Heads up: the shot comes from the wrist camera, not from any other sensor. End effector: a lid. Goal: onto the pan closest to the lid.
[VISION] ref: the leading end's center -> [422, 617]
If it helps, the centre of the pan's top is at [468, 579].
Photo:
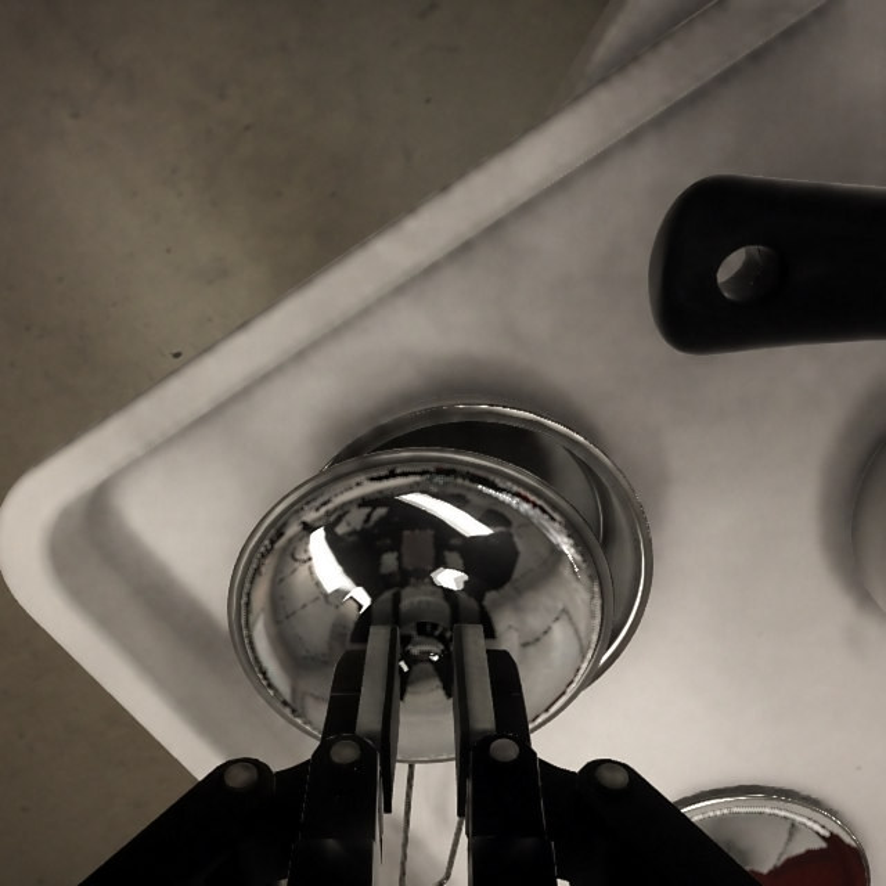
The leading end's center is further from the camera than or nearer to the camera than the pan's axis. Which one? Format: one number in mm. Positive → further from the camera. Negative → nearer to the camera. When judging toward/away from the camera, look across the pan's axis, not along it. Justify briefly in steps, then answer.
Leading end at [422, 617], pan at [468, 579]
Gap along the axis ≈ 15.6 mm
Pushed straight on, it lands at [422, 584]
Its miss has a component of 1.7 px further from the camera
Scale that way ≈ 3.28 px/mm
Offset = 1.7 / 3.28 = 0.5 mm
Final answer: 0.5

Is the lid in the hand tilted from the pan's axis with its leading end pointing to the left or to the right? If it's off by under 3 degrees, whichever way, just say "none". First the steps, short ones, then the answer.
Leading end at [422, 617]
20 mm back along its center line: [424, 671]
If it were straight, that would be at [423, 666]
The difference has a component of 0.5 px to the right
At about 4.41 px/mm, that's 0.5 / 4.41 = 0.1 mm
Its back end leans asin(0.1 / 20) = 0° that way
Final answer: none

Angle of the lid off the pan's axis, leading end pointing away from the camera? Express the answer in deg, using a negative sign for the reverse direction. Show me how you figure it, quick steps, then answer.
If it were straight, the lid would be seen about 33° from end-on
It's seen about 37° from end-on
Its back end leans 37 - 33 = 4° further from the camera, so its leading end points nearer to the camera
Final answer: -4
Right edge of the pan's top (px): [655, 568]
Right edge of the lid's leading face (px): [613, 604]
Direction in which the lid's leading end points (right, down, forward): [-0.04, -0.44, 0.90]
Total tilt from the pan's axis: 4 degrees
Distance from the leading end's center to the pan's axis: 12.3 mm
